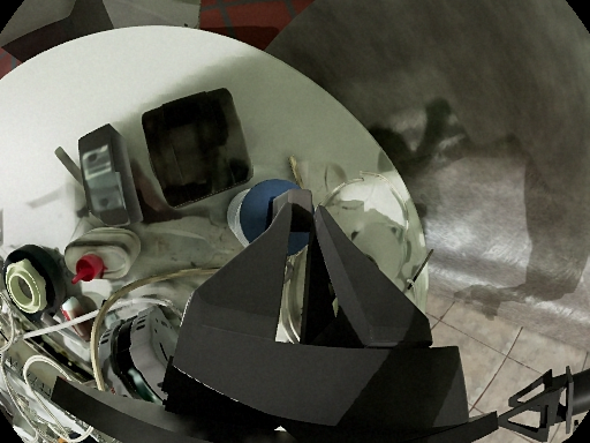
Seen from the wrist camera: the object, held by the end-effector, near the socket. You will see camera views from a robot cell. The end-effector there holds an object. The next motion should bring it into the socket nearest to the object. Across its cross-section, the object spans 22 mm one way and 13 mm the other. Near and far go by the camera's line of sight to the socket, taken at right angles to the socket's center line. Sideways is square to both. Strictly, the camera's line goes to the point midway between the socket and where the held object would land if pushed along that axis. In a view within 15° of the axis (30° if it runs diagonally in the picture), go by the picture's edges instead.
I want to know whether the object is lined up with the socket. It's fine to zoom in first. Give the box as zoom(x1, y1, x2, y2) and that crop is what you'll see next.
zoom(230, 150, 350, 270)
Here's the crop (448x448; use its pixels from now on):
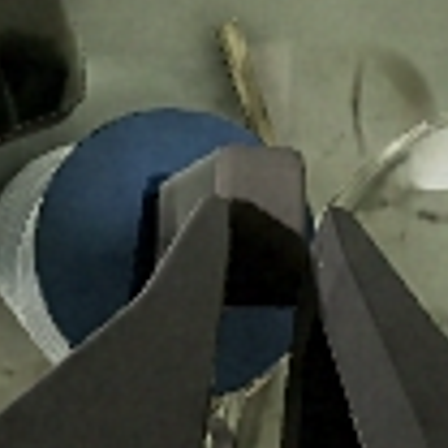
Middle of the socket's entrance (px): (184, 250)
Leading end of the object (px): (193, 244)
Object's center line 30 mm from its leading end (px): (249, 229)
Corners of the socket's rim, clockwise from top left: (146, 169), (238, 188), (222, 331), (126, 316)
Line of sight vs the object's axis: 15.7°
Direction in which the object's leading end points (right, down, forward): [-0.31, 0.05, 0.95]
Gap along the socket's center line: 4.9 mm
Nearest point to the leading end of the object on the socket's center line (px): (192, 245)
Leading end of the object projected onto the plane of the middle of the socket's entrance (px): (185, 249)

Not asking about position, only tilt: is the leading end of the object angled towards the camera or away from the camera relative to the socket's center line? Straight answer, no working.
Away

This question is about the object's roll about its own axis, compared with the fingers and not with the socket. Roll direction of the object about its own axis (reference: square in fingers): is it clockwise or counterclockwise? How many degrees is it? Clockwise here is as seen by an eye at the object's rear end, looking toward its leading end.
Counterclockwise, 11.1°

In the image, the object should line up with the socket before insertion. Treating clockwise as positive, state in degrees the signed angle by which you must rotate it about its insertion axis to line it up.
+8.3°

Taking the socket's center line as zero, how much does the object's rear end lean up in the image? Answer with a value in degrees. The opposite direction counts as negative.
-4.3
